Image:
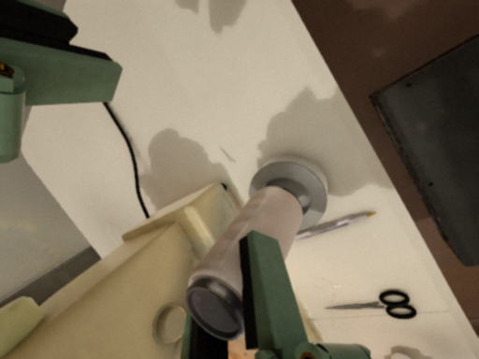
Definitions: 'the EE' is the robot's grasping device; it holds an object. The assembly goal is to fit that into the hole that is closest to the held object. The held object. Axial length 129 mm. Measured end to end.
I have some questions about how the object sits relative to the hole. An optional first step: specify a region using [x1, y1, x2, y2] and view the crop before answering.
[140, 129, 370, 359]
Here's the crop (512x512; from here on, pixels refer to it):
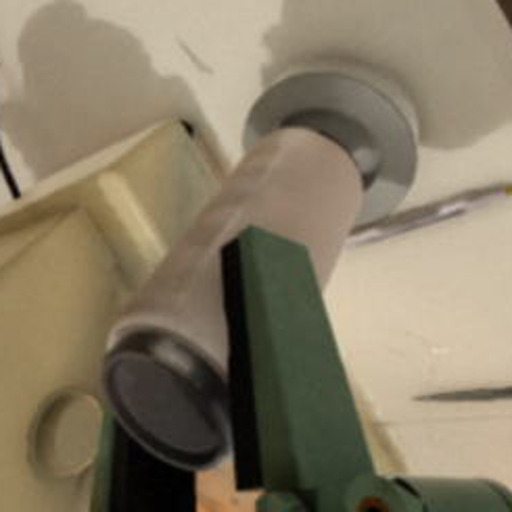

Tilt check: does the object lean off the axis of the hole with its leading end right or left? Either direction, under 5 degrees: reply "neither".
neither

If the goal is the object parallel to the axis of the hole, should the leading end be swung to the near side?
yes

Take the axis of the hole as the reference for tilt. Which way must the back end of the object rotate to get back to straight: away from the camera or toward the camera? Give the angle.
Away from the camera, 2.1°

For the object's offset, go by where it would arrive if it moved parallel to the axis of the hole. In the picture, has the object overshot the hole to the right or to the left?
It has overshot to the left.
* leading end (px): (304, 173)
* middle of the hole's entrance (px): (323, 155)
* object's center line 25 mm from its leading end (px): (289, 198)
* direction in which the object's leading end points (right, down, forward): [0.42, -0.31, 0.85]
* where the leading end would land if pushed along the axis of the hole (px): (315, 152)
